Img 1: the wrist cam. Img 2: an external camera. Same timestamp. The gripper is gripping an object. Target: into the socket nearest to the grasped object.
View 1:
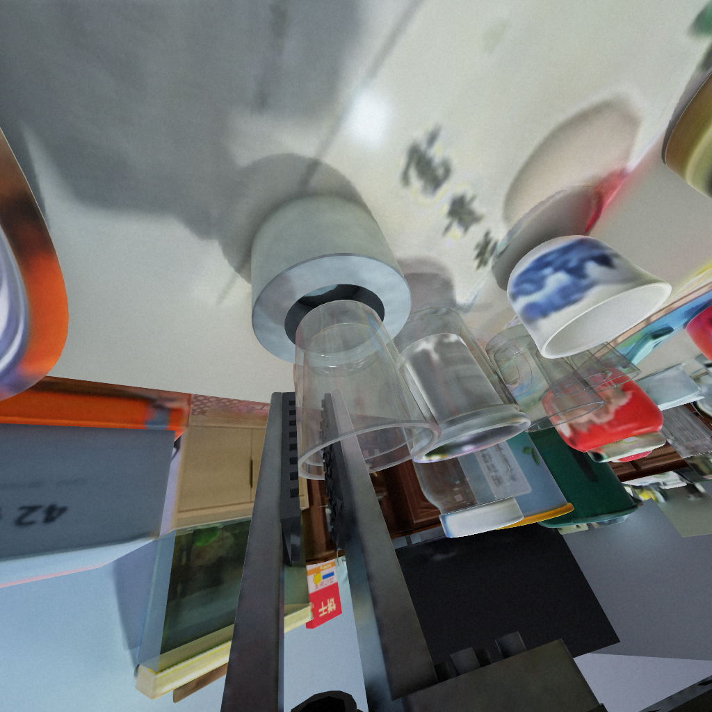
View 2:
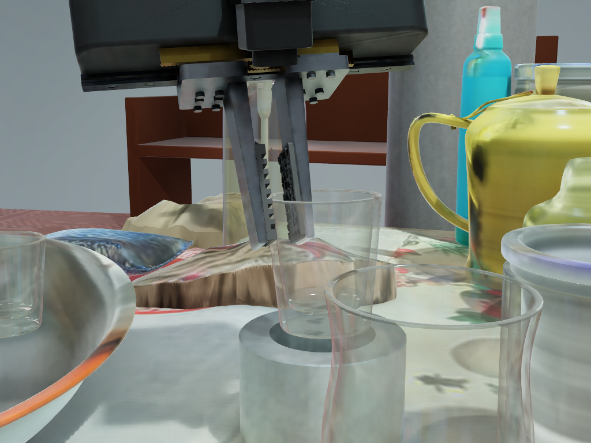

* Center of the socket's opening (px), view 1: (336, 324)
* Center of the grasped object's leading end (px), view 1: (338, 331)
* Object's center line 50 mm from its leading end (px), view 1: (365, 439)
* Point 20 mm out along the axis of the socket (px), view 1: (345, 360)
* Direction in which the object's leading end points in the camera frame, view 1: [-0.22, -0.78, 0.59]
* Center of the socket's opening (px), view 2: (322, 332)
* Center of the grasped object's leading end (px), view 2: (325, 326)
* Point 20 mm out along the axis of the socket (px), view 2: (322, 287)
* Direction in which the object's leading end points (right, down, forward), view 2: [0.02, 0.99, 0.15]
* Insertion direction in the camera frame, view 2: [0.00, 0.98, 0.20]
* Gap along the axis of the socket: 3.1 mm
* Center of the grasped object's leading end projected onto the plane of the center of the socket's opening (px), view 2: (325, 333)
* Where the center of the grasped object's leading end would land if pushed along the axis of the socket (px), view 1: (337, 326)

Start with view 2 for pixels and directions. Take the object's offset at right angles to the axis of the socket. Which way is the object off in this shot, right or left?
It's off to the right.

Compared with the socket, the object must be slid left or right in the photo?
Left

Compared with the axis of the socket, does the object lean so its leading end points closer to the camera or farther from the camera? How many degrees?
Closer, 3°

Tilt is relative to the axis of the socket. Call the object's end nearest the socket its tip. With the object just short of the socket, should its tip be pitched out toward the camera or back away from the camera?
Back away from the camera

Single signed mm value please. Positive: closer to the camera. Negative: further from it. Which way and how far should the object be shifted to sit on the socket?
-1.4

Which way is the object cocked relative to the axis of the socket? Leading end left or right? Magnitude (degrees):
Right, 1°
